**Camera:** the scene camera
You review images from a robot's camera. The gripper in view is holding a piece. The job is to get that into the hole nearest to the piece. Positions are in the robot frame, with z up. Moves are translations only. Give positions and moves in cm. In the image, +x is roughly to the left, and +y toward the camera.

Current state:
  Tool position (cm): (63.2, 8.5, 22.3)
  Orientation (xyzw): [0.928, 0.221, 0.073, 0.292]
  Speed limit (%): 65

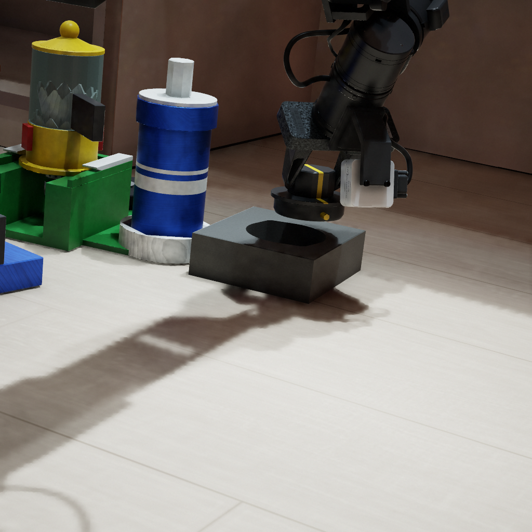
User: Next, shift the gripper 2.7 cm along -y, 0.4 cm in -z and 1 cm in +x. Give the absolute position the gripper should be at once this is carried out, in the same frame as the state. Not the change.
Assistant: (64.2, 5.8, 21.9)
